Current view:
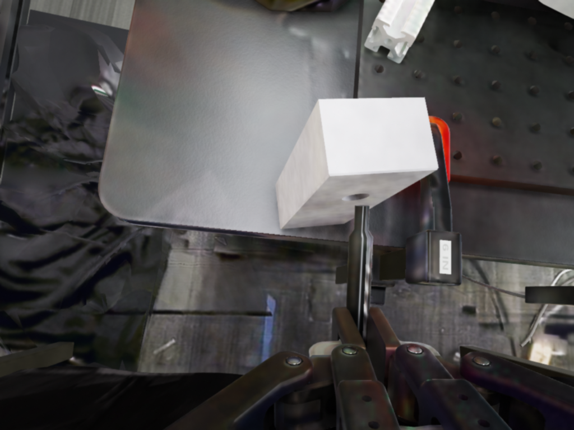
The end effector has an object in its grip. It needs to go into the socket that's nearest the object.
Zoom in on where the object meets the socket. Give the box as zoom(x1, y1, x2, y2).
zoom(290, 170, 400, 280)
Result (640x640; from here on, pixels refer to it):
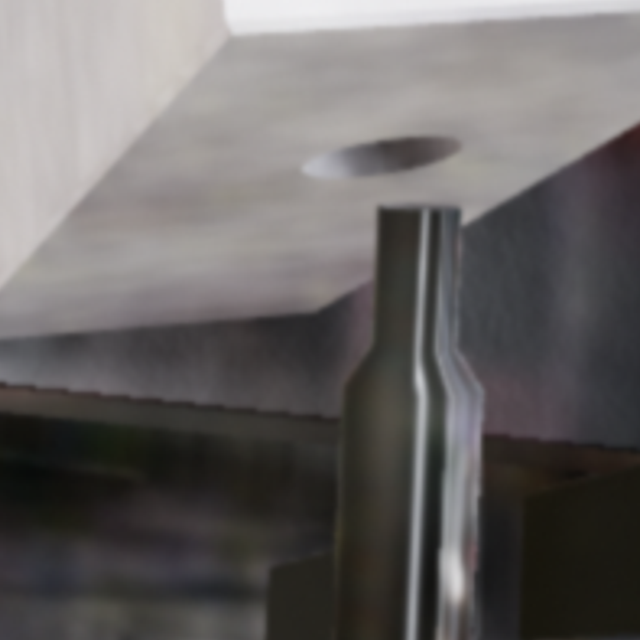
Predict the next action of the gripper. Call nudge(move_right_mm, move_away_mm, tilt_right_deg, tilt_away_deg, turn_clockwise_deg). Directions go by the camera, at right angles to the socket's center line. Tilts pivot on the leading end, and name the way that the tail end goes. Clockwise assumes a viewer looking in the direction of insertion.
nudge(-2.0, 0.3, 11, -15, 0)
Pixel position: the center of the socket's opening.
[382, 158]
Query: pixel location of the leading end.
[419, 206]
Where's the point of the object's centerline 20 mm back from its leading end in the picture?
[407, 482]
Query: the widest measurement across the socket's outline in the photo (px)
163 px
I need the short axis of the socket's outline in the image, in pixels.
34 px
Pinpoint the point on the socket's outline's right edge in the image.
[463, 145]
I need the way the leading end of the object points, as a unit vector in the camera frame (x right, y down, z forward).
[0.02, -0.99, -0.10]
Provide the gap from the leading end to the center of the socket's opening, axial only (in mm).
4 mm
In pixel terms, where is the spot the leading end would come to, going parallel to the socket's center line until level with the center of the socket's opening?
[410, 152]
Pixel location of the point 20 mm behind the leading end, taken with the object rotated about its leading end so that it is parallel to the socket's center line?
[461, 485]
